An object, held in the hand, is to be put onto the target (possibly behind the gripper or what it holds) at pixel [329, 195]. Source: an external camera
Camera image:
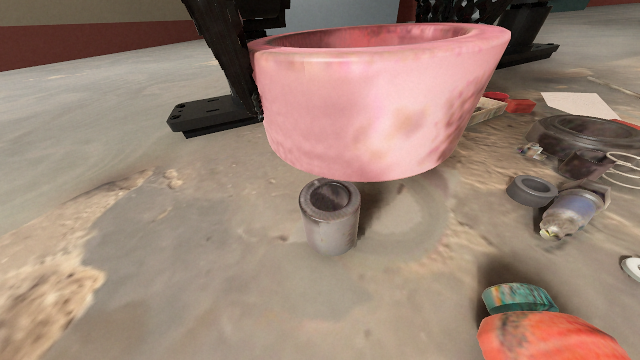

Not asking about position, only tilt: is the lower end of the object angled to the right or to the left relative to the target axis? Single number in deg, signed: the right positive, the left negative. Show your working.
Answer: Lower end at (355, 124)
20 mm back along its center line: (359, 67)
If it were straight, that would be at (359, 67)
The difference has a component of 0.6 px to the right
At about 3.07 px/mm, that's 0.6 / 3.07 = 0.2 mm
Its upper end leans asin(0.2 / 20) = 1° that way, so its lower end points to the left
Answer: -1
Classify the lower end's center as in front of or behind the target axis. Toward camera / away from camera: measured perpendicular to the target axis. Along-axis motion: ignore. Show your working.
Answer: Lower end at (355, 124), target at (329, 195)
Gap along the axis ≈ 26.1 mm
Pushed straight on, it lands at (352, 173)
Its miss has a component of 22.0 px away from the viewer
Scale that way ≈ 1.44 px/mm
Offset = 22.0 / 1.44 = 15.3 mm
Answer: behind
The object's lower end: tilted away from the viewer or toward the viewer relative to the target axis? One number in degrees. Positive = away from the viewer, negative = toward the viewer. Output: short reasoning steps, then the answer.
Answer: Lower end at (355, 124)
20 mm back along its center line: (359, 67)
If it were straight, that would be at (359, 67)
The difference has a component of 0.2 px toward the viewer
At about 0.66 px/mm, that's 0.2 / 0.66 = 0.3 mm
Its upper end leans asin(0.3 / 20) = 1° that way, so its lower end points away from the viewer
Answer: 1
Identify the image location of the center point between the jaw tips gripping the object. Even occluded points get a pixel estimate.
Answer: (353, 91)
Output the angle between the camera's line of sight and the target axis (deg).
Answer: 44
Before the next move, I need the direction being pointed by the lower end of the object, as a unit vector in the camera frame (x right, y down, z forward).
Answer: [0.06, 0.74, 0.67]
